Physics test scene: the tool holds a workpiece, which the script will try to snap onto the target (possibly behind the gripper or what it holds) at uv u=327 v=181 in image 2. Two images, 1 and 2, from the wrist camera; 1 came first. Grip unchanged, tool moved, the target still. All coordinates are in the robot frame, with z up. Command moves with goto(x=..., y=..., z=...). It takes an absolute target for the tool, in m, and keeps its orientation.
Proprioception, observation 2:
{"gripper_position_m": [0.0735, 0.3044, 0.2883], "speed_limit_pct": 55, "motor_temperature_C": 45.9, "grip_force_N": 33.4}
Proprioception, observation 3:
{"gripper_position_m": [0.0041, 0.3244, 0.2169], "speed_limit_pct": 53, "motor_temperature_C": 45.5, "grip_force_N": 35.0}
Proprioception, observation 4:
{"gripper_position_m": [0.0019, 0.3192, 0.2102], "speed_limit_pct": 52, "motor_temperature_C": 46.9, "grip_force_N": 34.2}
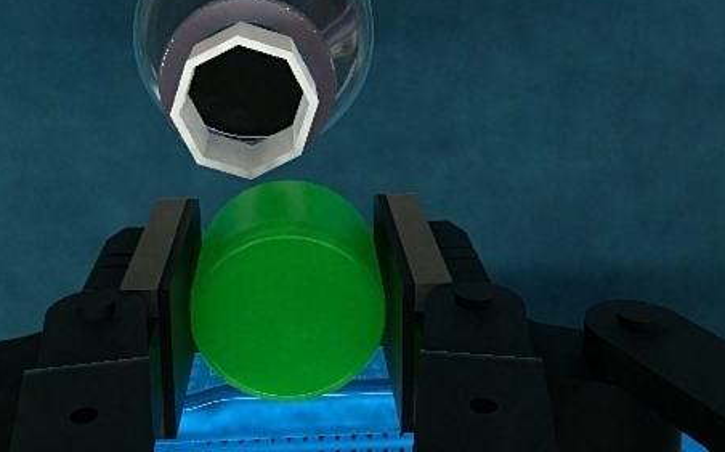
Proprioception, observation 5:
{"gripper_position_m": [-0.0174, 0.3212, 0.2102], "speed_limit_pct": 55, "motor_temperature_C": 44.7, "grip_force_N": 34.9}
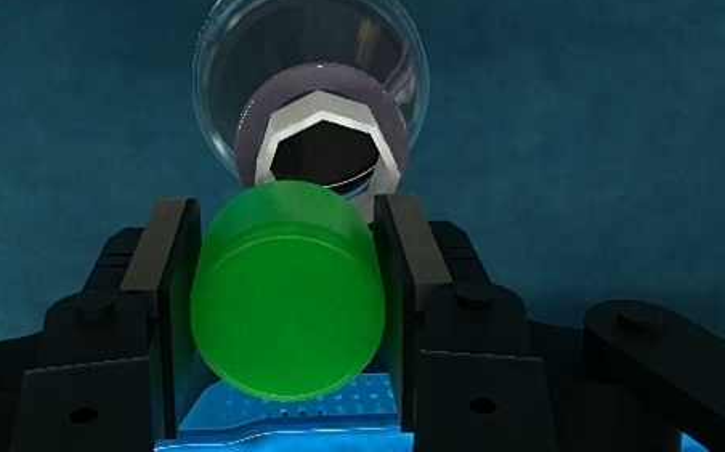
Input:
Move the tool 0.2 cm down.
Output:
goto(x=-0.0174, y=0.3212, z=0.2082)

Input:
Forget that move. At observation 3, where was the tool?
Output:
[0.0041, 0.3244, 0.2169]
